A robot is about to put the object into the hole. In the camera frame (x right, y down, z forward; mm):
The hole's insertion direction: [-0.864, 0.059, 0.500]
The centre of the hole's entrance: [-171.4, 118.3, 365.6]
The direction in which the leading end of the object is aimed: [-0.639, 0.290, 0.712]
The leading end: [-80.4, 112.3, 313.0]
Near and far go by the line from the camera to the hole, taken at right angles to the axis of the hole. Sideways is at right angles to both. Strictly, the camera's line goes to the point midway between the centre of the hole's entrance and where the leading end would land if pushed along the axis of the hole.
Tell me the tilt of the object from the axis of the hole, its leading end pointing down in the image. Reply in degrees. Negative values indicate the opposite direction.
+6
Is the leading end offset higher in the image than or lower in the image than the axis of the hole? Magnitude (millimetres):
lower, 0.2 mm
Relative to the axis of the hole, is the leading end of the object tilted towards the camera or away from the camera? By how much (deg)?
away, 22°
